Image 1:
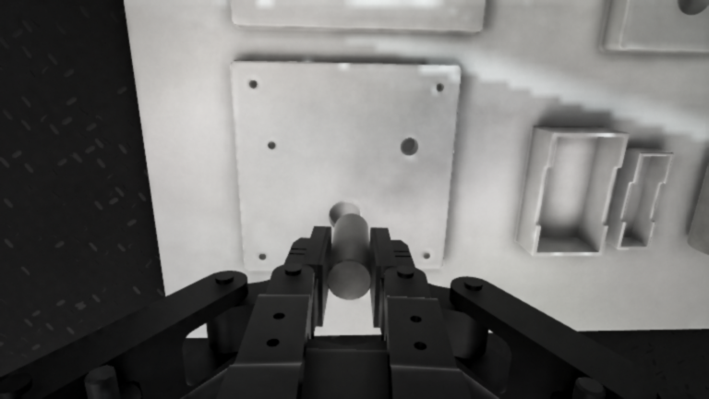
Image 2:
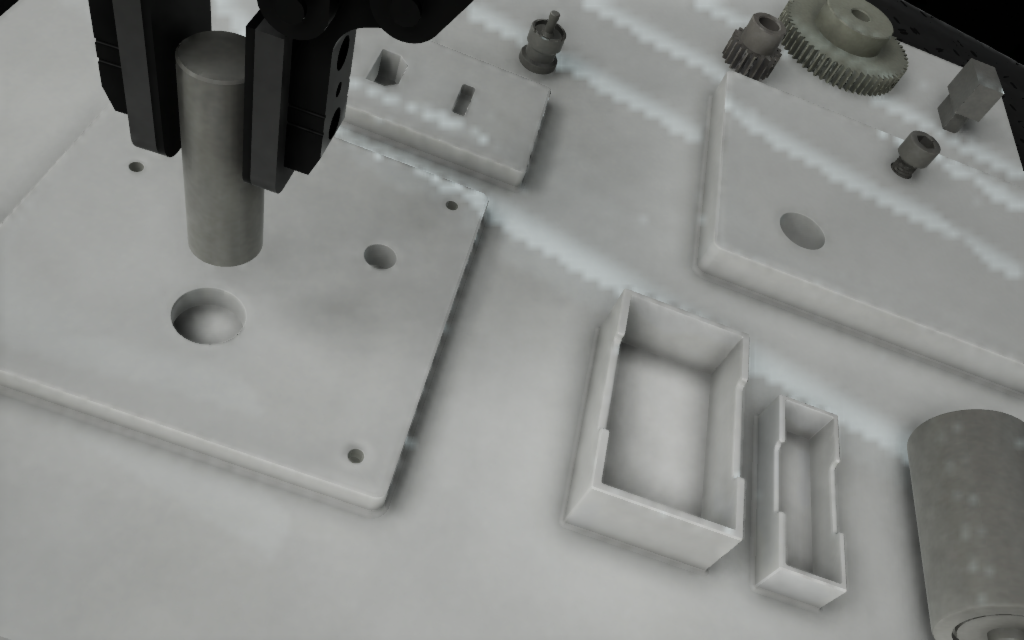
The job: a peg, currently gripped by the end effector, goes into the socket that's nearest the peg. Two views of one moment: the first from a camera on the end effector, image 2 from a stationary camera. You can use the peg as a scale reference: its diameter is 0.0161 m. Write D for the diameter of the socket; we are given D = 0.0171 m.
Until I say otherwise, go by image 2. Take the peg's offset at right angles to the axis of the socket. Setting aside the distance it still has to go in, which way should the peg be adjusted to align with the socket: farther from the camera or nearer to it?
Nearer

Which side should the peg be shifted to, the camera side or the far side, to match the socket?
The camera side, 2 mm.

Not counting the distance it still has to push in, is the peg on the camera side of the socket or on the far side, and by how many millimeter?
On the far side, 2 mm.

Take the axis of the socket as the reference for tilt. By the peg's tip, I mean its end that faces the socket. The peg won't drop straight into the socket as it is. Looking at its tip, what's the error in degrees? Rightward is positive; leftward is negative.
+3°

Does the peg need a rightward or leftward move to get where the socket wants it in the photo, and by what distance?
Leftward, 3 mm

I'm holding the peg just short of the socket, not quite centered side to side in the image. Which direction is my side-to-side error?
Rightward.

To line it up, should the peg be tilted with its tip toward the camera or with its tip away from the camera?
Tilt it 2° with its tip away from the camera.

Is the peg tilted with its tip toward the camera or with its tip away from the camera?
It's tilted 2° with its tip toward the camera.

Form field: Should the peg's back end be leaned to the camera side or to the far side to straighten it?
The back end should be leaned 2° to the camera side.
